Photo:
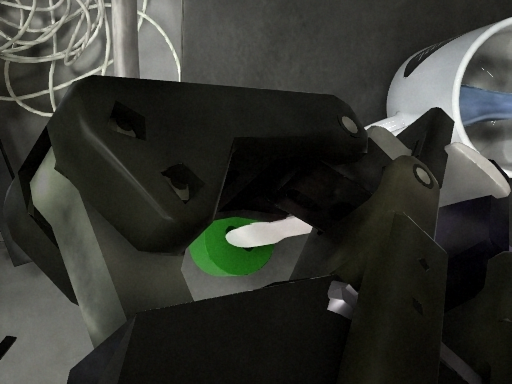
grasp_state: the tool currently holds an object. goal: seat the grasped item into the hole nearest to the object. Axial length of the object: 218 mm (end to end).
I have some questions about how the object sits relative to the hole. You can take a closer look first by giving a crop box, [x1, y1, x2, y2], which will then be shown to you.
[200, 190, 300, 290]
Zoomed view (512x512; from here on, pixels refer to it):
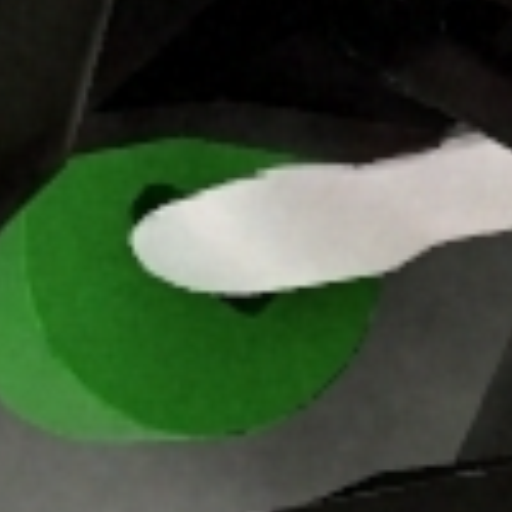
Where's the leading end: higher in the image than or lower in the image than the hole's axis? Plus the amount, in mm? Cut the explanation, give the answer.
Lower, 0.3 mm
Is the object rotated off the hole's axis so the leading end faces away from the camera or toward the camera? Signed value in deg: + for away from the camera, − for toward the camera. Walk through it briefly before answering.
Leading end at (152, 263)
50 mm back along its center line: (287, 224)
If it were straight, that would be at (285, 227)
The difference has a component of 2.3 px away from the camera
At about 9.53 px/mm, that's 2.3 / 9.53 = 0.2 mm
Its tail end leans asin(0.2 / 50) = 0° that way
Answer: 0
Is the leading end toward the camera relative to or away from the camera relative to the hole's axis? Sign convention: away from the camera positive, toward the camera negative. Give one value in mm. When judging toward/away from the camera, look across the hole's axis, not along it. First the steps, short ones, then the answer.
Leading end at (152, 263), hole at (206, 246)
Gap along the axis ≈ 2.2 mm
Pushed straight in, it lands at (147, 265)
Its miss has a component of 61.8 px toward the camera
Scale that way ≈ 8.21 px/mm
Offset = 61.8 / 8.21 = 7.5 mm
Answer: -7.5
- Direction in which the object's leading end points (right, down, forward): [-0.31, 0.16, 0.94]
